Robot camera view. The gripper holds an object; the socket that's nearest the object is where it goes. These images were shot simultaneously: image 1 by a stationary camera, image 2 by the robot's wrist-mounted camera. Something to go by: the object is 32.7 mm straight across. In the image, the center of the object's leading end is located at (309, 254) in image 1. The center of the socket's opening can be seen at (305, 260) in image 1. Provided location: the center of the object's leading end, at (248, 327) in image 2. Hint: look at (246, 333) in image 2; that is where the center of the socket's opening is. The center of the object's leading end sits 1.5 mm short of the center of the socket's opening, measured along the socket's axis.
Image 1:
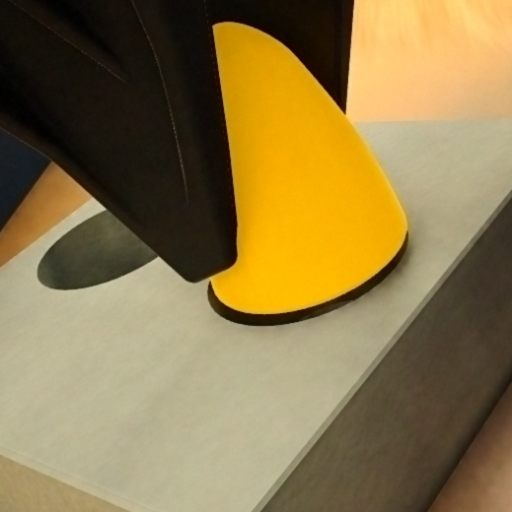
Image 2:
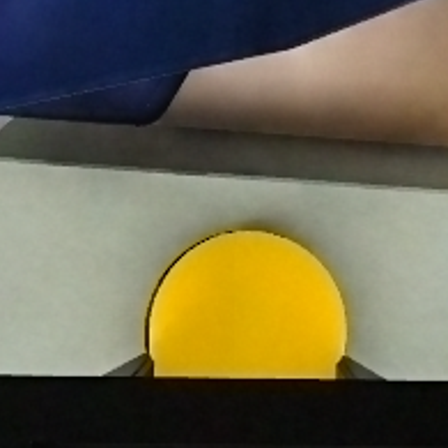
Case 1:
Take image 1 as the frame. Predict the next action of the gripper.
Shift the object 1 mm left and 1 mm away from the camera. Then push it straight in.
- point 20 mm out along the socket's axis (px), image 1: (264, 152)
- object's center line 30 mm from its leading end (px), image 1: (241, 82)
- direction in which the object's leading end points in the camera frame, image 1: [0.34, 0.81, 0.48]
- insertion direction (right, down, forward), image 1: [0.32, 0.80, 0.50]
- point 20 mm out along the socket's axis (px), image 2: (242, 398)
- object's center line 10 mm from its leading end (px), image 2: (246, 359)
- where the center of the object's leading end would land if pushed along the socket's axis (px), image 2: (248, 323)
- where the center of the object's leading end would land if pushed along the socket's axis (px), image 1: (312, 262)
